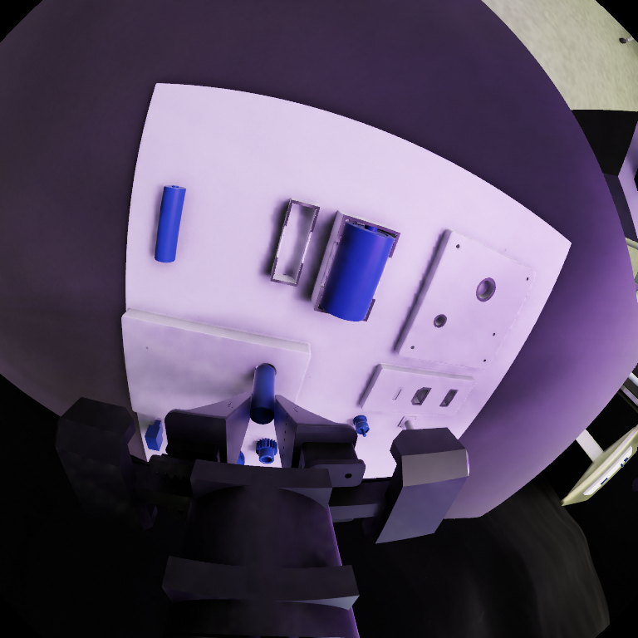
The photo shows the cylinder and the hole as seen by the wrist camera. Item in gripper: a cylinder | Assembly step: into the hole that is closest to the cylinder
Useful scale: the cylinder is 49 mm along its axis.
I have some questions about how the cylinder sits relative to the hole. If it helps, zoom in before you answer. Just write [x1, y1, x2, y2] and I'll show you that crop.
[230, 340, 340, 450]
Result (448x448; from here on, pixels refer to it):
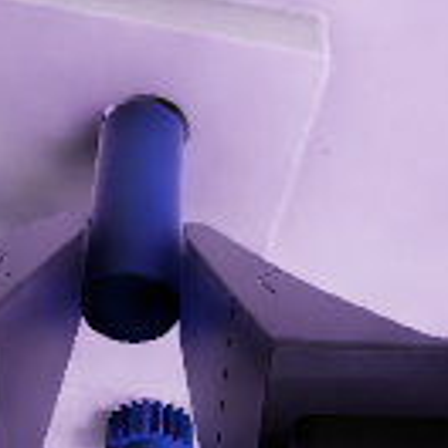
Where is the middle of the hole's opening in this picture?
(144, 130)
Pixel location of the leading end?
(142, 133)
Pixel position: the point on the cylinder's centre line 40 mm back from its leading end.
(133, 272)
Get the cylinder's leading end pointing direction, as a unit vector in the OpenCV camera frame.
[-0.12, -0.41, 0.90]
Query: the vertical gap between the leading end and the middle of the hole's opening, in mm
2 mm
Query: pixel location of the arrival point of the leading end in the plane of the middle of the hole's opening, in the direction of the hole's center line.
(142, 128)
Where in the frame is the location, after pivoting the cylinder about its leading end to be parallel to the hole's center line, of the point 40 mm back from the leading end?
(135, 284)
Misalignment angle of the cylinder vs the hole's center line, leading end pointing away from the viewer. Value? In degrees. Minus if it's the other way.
3.9
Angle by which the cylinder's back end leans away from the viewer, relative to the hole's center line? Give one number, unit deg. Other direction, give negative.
-3.9
